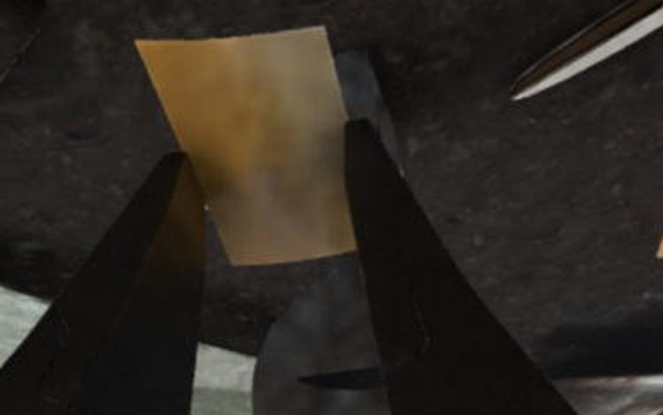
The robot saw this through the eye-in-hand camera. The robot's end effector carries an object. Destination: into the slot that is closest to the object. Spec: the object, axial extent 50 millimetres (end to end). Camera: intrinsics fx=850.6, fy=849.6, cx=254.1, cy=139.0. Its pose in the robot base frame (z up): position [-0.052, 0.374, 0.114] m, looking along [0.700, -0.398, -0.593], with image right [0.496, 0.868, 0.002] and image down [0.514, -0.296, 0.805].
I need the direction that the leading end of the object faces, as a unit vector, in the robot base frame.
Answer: [0.94, -0.17, 0.31]

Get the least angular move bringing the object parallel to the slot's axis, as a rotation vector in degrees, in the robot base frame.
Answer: [3, 18, 0]

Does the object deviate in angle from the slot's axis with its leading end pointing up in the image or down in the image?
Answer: down

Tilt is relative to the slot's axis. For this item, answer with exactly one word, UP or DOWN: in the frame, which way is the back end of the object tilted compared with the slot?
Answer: UP

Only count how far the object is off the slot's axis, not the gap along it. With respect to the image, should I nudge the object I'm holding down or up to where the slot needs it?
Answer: down

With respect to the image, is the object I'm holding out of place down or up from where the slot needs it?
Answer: up

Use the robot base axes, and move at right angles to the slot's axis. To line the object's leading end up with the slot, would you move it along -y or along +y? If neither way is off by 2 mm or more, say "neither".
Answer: +y

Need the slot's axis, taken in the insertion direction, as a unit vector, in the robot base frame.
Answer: [0.98, -0.18, 0.00]

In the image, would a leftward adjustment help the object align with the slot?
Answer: No

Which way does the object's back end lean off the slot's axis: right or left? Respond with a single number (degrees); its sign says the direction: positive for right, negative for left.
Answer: -1

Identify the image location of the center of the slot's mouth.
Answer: [375, 378]

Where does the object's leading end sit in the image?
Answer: [305, 259]

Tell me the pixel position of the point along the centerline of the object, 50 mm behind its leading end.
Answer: [209, 25]

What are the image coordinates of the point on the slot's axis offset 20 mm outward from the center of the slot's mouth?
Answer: [349, 337]

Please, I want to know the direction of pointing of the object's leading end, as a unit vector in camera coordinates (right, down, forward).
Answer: [0.32, 0.78, 0.54]

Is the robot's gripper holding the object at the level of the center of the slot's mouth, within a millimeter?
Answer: no

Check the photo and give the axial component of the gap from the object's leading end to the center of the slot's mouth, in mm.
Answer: 21.3 mm

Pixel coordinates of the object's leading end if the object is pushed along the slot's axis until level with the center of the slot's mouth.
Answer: [335, 307]
